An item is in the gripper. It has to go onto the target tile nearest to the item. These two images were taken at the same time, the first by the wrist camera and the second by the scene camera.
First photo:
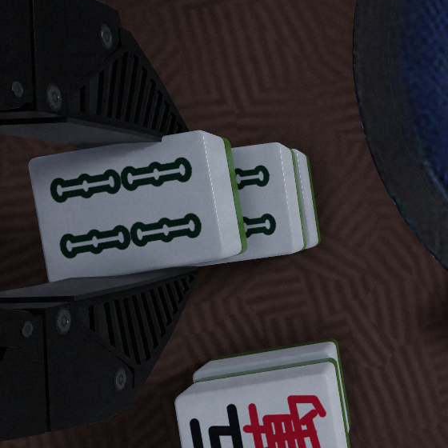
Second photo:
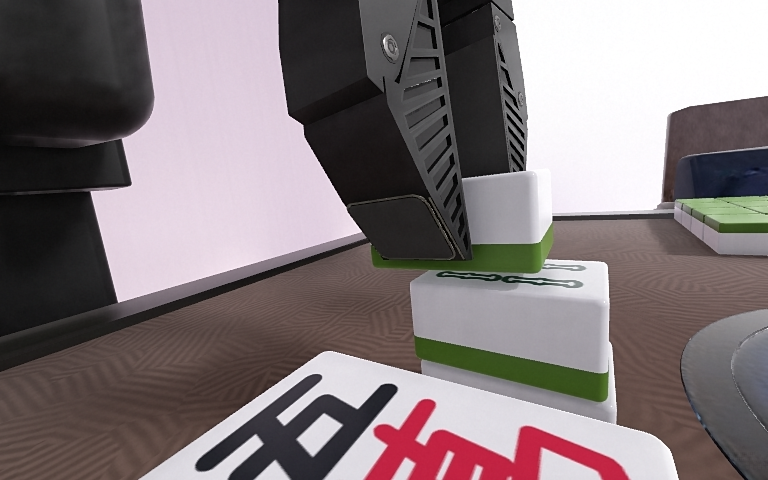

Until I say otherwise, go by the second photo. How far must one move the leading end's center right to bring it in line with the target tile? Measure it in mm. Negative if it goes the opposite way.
+13.0
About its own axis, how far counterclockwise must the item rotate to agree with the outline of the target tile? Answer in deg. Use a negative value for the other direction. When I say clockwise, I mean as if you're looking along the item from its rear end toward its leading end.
-2
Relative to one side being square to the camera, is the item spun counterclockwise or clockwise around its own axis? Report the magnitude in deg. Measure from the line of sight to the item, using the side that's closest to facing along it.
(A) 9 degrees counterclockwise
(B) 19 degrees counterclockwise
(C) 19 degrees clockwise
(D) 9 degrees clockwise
C
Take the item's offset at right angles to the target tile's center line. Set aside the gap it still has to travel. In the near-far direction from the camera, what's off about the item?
It's too far from the camera.
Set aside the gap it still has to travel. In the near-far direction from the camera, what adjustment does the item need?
Move it nearer the camera.
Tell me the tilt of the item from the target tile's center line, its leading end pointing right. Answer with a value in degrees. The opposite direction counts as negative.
+1
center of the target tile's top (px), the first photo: [210, 207]
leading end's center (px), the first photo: [160, 208]
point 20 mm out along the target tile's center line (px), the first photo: [190, 206]
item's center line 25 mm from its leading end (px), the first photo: [125, 208]
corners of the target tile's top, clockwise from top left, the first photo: [123, 161], [281, 140], [297, 253], [139, 274]
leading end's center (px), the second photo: [463, 256]
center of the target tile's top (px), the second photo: [507, 271]
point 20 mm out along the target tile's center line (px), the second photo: [505, 204]
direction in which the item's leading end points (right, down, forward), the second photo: [0.12, 0.98, 0.16]
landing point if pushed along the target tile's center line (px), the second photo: [464, 266]
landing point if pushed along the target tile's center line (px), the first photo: [164, 208]
